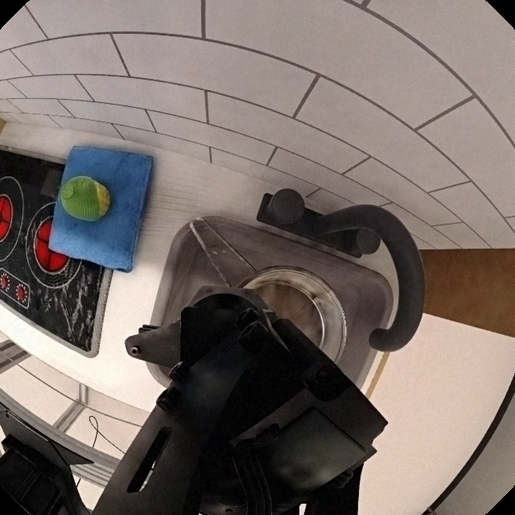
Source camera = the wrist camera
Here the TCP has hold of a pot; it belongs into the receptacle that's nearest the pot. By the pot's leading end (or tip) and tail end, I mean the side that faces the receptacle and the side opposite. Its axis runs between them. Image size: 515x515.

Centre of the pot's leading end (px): (277, 331)
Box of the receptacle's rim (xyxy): [147, 215, 394, 413]
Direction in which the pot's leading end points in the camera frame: [-0.17, 0.28, 0.95]
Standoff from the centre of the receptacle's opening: 27.7 mm
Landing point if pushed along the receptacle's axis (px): (270, 322)
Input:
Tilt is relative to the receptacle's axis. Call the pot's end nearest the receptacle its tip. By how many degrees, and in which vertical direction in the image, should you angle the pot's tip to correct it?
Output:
17° up
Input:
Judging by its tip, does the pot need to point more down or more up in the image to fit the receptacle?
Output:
up
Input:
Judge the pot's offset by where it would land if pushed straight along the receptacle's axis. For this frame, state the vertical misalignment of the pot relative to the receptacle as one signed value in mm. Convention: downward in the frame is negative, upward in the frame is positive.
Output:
+15.4 mm
